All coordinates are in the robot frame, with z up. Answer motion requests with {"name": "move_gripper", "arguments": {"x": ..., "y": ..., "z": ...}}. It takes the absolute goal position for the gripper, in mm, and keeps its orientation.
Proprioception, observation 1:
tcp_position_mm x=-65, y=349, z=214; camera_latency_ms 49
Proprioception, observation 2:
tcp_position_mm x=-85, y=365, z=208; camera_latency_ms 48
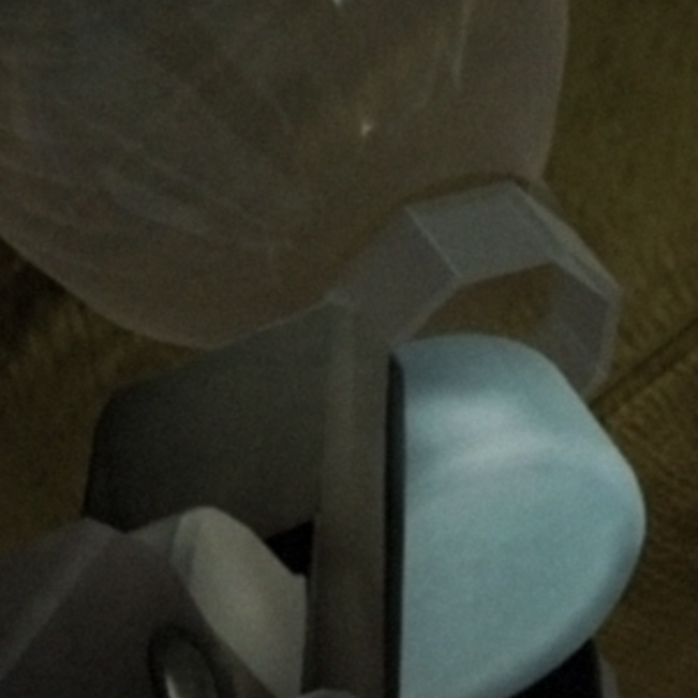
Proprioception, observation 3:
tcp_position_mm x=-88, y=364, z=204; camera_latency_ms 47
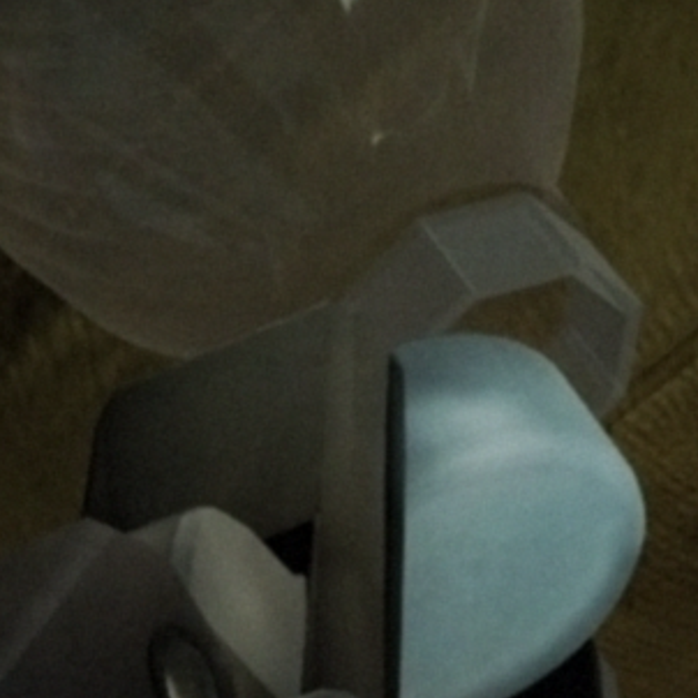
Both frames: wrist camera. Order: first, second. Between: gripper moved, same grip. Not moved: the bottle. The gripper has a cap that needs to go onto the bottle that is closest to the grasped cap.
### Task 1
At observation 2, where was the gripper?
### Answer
x=-85, y=365, z=208
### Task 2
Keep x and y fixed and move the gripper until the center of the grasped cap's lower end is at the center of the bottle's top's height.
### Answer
{"name": "move_gripper", "arguments": {"x": -88, "y": 364, "z": 200}}
